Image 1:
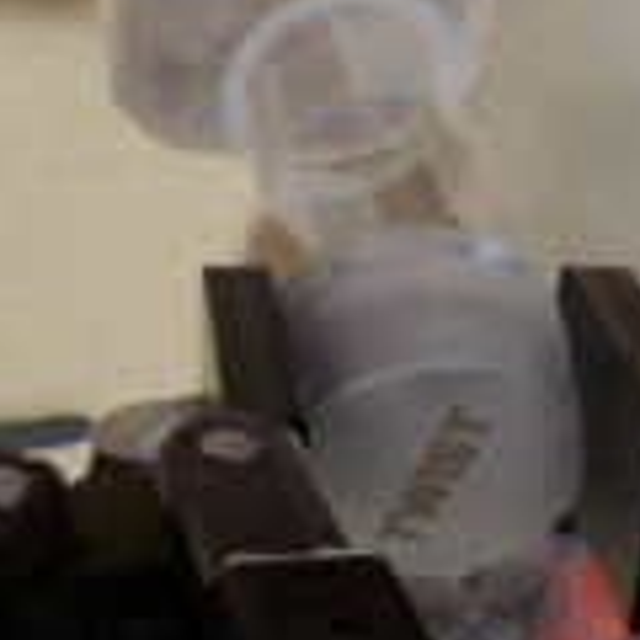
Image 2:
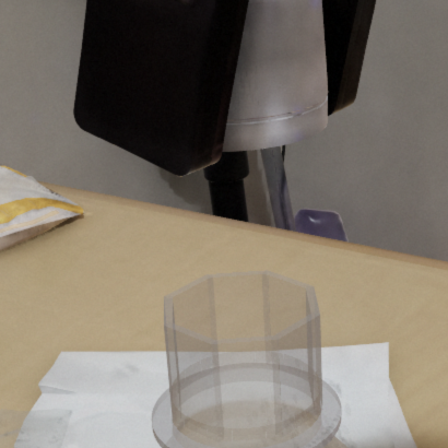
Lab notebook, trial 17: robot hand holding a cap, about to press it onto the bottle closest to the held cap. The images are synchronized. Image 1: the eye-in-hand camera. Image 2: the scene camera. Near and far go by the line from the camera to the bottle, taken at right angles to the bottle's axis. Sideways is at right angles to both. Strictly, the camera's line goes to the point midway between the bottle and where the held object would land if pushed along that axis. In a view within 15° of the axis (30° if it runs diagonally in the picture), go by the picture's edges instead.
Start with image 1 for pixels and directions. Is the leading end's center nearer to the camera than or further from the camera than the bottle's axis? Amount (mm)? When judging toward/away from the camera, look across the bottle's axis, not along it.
1.6 mm further

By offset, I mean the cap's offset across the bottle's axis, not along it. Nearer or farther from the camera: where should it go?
nearer

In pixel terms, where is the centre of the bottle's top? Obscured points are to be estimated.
(372, 175)

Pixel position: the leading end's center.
(407, 341)

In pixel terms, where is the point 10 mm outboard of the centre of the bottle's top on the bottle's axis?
(388, 220)

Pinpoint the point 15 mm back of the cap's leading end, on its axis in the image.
(426, 435)

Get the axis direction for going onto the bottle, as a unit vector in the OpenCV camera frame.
[-0.04, -0.63, 0.78]

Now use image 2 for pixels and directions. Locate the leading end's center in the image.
(223, 123)

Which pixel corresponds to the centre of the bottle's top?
(240, 305)

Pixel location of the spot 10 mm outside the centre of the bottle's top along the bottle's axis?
(237, 249)

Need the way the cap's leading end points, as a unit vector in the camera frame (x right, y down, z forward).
[0.02, 0.92, 0.39]

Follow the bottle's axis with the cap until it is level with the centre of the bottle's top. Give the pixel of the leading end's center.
(234, 297)

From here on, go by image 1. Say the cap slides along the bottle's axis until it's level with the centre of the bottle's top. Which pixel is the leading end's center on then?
(356, 192)

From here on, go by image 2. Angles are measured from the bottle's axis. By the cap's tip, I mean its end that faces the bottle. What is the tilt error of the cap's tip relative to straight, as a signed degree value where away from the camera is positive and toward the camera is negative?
-5°

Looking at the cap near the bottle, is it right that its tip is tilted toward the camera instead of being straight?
Yes

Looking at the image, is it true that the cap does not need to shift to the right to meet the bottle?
No

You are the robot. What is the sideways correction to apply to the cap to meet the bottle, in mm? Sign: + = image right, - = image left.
+0.9 mm
